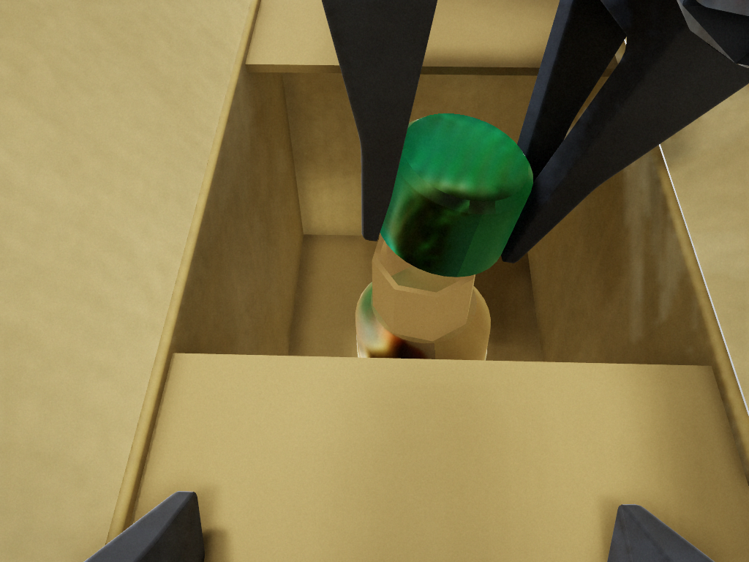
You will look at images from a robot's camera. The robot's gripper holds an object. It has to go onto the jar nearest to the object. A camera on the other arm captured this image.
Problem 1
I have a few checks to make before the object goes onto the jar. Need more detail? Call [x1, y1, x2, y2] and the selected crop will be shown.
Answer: [320, 110, 580, 370]
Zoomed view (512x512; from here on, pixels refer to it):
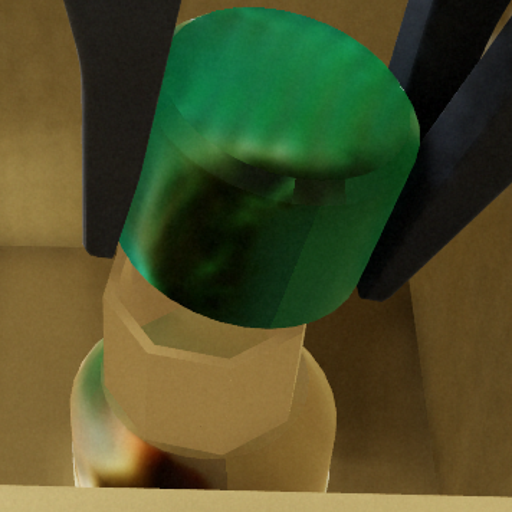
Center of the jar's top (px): [209, 282]
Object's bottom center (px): [238, 228]
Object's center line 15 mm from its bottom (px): [271, 141]
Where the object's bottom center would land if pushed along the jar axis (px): [235, 257]
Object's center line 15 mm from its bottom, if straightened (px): [247, 139]

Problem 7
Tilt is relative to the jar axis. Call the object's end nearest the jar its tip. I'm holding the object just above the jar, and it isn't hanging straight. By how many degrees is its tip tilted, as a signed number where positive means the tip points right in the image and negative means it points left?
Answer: -10.9°

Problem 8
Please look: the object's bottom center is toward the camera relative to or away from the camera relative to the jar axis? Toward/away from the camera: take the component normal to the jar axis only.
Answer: Away

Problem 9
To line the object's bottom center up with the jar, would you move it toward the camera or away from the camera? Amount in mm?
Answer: 4.5 mm toward
